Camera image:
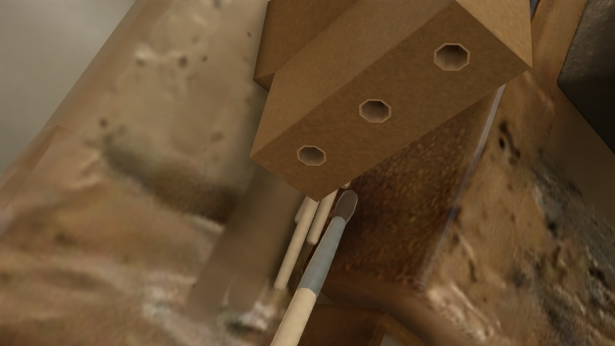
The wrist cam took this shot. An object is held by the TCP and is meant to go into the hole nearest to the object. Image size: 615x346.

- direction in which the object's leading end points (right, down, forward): [0.29, -0.53, 0.79]
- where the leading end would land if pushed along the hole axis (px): (365, 115)
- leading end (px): (352, 190)
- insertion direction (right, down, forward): [0.17, -0.75, 0.64]
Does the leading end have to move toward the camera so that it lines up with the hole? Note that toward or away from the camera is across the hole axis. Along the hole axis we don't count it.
yes
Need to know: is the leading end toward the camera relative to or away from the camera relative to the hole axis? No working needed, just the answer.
away
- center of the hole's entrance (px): (375, 111)
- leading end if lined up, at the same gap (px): (362, 186)
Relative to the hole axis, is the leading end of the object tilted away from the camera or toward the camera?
away
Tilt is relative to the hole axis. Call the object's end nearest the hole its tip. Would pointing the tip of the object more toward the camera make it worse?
No
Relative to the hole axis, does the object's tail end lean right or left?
left
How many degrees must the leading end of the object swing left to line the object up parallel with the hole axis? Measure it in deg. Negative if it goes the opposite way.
8
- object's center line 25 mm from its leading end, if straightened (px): (342, 251)
